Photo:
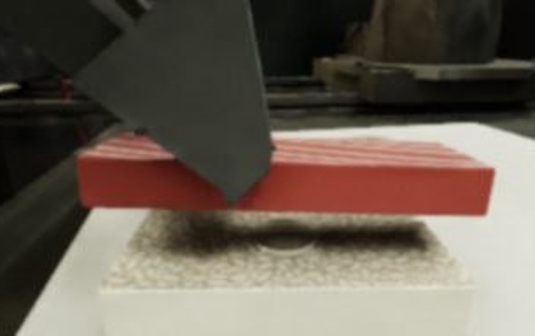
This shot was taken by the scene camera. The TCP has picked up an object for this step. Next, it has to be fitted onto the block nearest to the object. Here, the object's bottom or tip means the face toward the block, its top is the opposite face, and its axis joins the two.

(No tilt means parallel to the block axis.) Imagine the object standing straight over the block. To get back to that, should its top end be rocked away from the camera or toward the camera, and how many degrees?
Toward the camera, 4 degrees.
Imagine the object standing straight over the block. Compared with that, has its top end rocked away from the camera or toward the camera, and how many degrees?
Away from the camera, 4 degrees.
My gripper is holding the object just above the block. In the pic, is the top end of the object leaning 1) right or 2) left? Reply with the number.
1
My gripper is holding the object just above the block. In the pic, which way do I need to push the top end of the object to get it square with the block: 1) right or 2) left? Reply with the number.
2
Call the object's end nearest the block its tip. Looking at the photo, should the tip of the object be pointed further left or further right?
It should be pointed further right.
